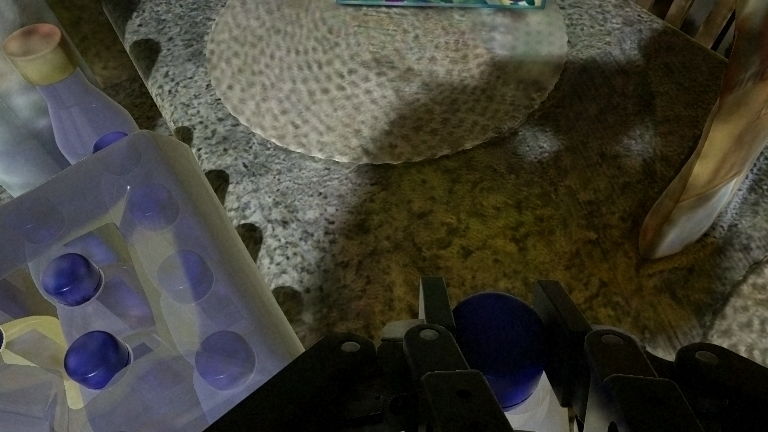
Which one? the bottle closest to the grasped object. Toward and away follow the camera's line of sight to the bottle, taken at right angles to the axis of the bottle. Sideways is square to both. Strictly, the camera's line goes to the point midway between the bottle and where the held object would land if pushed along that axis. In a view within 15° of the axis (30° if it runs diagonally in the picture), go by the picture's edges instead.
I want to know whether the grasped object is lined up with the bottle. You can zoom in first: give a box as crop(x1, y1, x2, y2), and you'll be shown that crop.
crop(400, 232, 600, 432)
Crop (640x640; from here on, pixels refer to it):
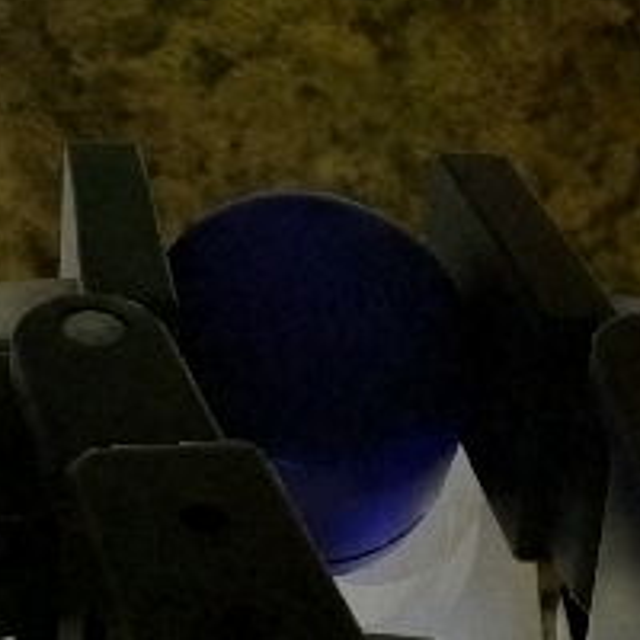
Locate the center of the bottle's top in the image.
x=351, y=447
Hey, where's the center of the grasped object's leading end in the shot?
x=282, y=422
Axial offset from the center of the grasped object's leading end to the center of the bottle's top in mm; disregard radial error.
5.1 mm
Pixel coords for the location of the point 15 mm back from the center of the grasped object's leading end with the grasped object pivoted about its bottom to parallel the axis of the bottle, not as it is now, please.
x=302, y=367
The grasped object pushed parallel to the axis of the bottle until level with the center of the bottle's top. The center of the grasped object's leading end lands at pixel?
x=276, y=439
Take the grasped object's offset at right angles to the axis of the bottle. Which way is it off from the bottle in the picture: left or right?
Left
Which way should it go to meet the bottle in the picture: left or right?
Right
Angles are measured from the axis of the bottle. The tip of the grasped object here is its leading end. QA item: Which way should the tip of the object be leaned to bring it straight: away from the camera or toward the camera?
The tip should be leaned 7° away from the camera.
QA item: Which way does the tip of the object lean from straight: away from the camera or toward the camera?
The tip leans 7° toward the camera.
